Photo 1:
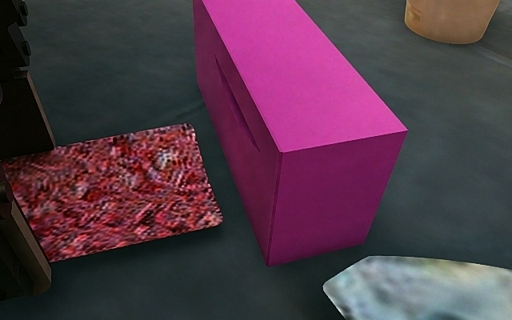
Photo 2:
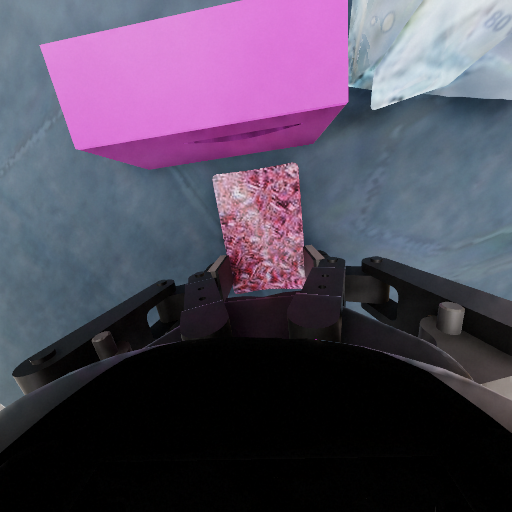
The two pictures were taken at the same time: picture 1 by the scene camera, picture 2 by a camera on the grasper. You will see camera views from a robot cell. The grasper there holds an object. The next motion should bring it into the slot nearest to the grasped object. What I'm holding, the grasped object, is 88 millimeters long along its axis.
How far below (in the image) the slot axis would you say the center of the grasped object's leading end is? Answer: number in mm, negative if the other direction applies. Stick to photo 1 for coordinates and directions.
22.6
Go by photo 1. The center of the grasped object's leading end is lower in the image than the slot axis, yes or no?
Yes
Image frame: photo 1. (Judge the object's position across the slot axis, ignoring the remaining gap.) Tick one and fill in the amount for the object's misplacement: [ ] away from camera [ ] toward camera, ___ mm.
Away from camera, 16.5 mm
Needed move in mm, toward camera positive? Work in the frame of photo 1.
16.5 mm
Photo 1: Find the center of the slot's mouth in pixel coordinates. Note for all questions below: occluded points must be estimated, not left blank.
[233, 105]
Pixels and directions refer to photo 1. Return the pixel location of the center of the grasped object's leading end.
[207, 172]
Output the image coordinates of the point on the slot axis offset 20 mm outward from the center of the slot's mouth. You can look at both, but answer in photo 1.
[176, 113]
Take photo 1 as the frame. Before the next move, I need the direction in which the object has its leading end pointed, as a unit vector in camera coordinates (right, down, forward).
[0.95, -0.19, 0.25]
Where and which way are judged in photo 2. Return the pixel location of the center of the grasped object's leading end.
[253, 168]
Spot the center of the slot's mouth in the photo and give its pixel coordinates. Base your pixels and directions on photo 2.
[242, 136]
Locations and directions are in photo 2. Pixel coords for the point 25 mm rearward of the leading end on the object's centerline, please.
[259, 208]
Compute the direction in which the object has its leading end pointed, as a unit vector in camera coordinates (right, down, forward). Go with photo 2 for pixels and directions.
[-0.14, -0.95, -0.28]
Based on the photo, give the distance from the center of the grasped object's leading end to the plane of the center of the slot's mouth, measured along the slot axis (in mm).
10.9
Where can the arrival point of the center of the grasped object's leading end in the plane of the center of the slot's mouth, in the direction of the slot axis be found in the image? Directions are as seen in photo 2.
[251, 150]
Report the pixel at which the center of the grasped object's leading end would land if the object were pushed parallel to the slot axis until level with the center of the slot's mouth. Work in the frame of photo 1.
[234, 167]
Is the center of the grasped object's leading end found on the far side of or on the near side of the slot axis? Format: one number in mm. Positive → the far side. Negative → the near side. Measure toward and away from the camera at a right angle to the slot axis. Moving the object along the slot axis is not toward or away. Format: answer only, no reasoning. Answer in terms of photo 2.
27.6
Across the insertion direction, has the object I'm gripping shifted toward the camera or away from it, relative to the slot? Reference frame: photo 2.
It has shifted away from the camera.
